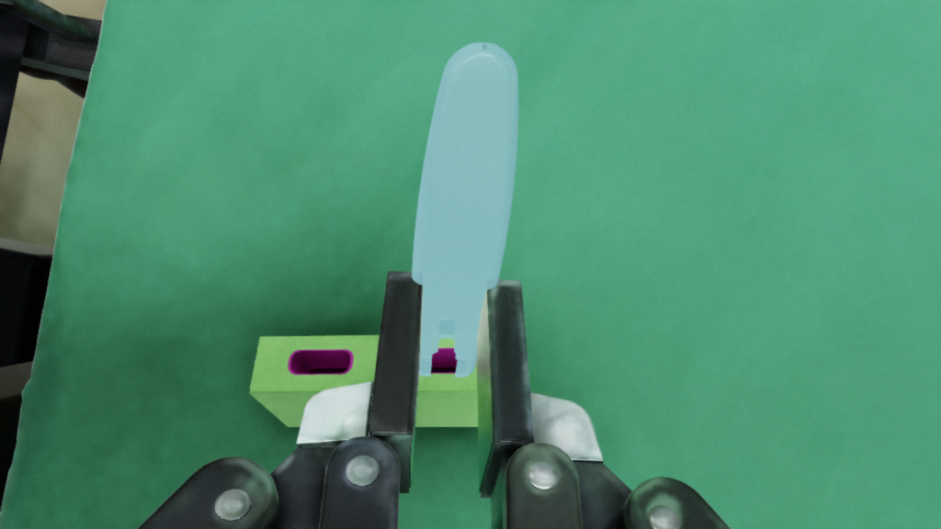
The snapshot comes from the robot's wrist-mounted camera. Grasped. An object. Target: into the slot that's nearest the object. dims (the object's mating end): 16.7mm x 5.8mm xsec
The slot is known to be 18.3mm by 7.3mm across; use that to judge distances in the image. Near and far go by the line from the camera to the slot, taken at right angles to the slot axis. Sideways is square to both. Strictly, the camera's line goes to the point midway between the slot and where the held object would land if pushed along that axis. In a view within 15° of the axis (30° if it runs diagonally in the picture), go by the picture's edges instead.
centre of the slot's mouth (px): (442, 360)
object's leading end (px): (443, 366)
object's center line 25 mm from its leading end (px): (448, 330)
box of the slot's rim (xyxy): [411, 349, 473, 372]
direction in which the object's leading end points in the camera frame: [-0.08, 0.47, 0.88]
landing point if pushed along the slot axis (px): (452, 391)
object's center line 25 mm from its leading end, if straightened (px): (428, 327)

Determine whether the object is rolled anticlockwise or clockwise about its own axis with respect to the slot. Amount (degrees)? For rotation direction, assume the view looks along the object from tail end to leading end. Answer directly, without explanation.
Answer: 1.5 degrees anticlockwise

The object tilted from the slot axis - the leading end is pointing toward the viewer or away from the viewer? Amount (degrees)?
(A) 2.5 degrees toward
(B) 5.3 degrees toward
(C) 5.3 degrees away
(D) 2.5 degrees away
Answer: C

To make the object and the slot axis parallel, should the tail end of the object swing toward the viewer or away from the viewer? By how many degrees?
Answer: 5.3 degrees away

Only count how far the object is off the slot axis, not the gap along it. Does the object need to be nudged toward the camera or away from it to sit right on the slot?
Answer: Away from it

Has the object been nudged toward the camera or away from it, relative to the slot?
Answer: Toward it
